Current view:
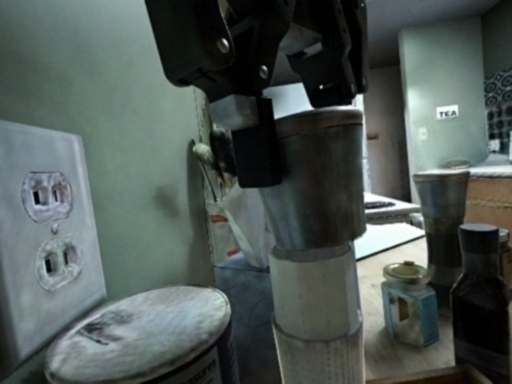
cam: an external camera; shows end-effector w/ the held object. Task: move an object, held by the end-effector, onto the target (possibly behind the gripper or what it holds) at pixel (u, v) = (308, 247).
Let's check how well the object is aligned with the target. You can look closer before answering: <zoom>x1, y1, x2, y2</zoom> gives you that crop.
<zoom>160, 50, 410, 300</zoom>
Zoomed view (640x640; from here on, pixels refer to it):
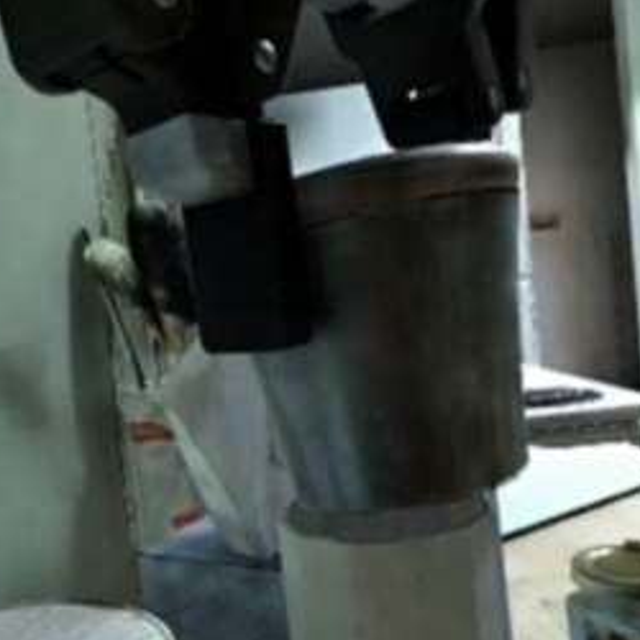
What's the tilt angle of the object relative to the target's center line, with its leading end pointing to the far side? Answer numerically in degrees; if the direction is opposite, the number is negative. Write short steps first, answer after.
If it were straight, the object would be seen about 75° from end-on
It's seen about 75° from end-on
Its top leans 75 - 75 = 0°
Answer: 0
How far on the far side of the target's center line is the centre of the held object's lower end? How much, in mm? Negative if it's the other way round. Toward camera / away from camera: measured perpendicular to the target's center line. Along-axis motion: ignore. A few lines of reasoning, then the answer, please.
Leading end at (408, 475), target at (380, 506)
Gap along the axis ≈ 4.6 mm
Pushed straight on, it lands at (410, 496)
Its miss has a component of 8.0 px to the far side
Scale that way ≈ 1.41 px/mm
Offset = 8.0 / 1.41 = 5.7 mm
Answer: 5.7
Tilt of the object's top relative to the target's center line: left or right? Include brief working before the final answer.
Leading end at (408, 475)
50 mm back along its center line: (360, 242)
If it were straight, that would be at (383, 238)
The difference has a component of 23.2 px left
At about 4.94 px/mm, that's 23.2 / 4.94 = 4.7 mm
Its top leans asin(4.7 / 50) = 5° that way, so its leading end points right
Answer: left
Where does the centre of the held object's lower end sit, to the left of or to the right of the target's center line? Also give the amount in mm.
right, 6.3 mm
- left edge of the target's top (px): (277, 512)
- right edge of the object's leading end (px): (528, 456)
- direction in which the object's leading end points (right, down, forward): [0.21, 0.98, 0.05]
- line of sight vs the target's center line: 73 deg
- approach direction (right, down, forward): [0.12, 0.99, 0.07]
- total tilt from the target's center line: 5 deg
